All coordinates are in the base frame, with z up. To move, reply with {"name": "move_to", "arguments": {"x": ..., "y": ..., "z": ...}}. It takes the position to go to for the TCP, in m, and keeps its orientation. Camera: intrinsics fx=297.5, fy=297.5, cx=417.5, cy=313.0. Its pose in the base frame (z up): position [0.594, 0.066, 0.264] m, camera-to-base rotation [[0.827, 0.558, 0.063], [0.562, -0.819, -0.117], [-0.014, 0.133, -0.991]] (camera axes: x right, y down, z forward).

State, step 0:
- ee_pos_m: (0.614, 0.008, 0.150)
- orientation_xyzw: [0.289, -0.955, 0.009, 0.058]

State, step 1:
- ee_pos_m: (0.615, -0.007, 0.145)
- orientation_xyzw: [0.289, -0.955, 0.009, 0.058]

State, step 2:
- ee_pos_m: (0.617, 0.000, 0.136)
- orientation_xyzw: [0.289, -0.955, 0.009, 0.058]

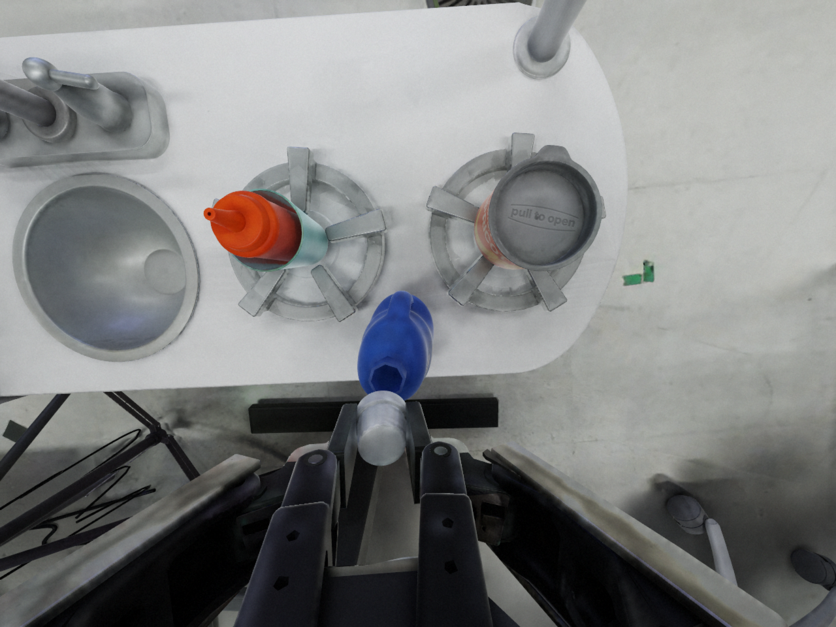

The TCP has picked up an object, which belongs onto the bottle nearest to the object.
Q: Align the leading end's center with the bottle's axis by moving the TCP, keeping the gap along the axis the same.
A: {"name": "move_to", "arguments": {"x": 0.611, "y": 0.009, "z": 0.136}}
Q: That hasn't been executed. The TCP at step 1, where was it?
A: (0.615, -0.007, 0.145)
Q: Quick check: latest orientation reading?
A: [0.289, -0.955, 0.009, 0.058]
